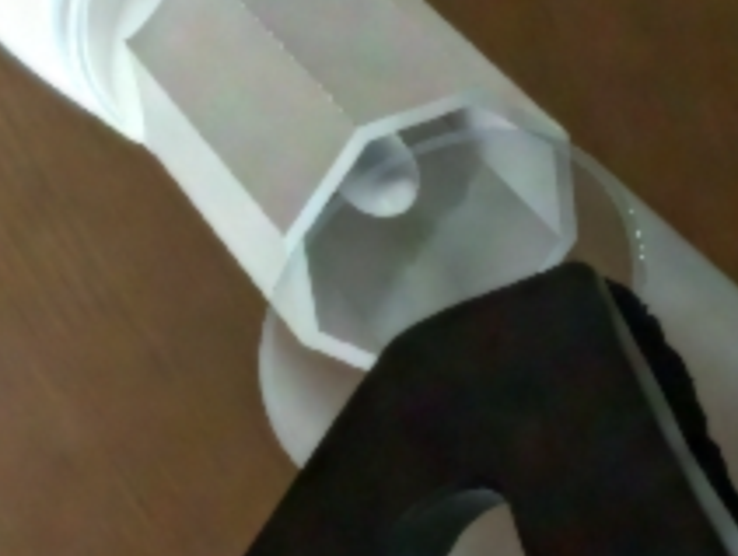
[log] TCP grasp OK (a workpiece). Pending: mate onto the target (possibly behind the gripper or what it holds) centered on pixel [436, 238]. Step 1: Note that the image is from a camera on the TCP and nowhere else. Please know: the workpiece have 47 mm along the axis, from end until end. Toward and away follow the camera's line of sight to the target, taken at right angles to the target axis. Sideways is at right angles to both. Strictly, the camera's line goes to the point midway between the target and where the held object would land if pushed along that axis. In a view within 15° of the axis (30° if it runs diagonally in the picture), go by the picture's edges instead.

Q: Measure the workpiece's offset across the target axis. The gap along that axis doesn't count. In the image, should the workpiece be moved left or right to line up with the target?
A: Right

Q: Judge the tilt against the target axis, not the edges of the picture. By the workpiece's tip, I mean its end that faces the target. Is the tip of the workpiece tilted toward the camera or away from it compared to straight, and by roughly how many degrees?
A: Away from the camera, 4°
